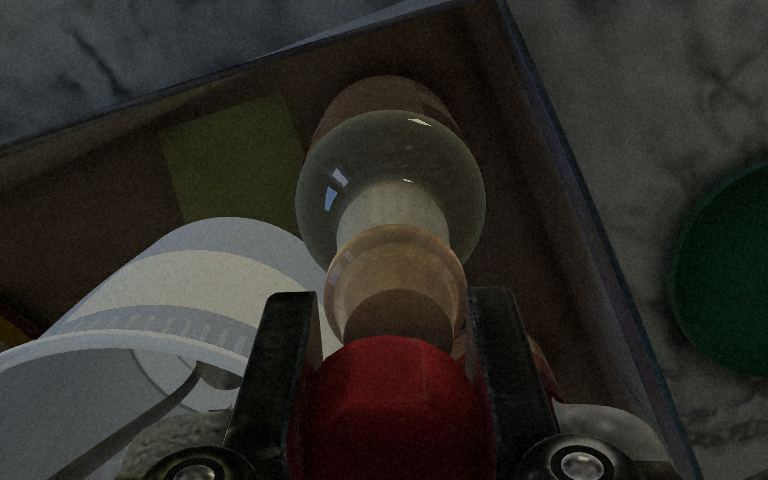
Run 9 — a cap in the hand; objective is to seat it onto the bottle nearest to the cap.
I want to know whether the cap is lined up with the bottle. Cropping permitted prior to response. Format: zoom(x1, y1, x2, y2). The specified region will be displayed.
zoom(250, 170, 560, 480)
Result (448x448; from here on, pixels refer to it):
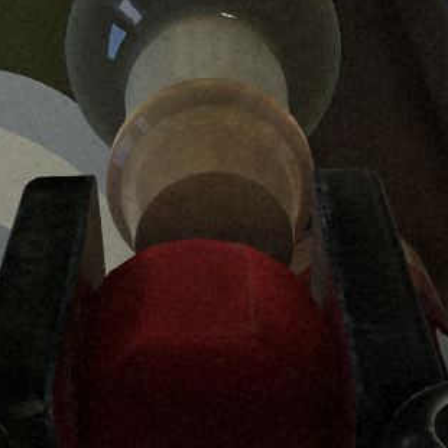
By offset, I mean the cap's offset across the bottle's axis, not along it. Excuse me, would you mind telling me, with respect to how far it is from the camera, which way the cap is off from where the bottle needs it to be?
Too far from the camera
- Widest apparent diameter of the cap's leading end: 246 px
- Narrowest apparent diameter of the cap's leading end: 203 px
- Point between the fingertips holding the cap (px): [201, 251]
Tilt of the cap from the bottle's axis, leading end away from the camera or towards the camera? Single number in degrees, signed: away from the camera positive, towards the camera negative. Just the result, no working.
-8
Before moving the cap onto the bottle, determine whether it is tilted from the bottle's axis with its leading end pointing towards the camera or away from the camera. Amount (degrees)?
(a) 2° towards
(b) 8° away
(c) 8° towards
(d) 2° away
c
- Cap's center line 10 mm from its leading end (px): [202, 411]
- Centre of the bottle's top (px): [214, 246]
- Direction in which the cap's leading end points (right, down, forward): [0.00, -0.41, 0.91]
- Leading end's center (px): [202, 343]
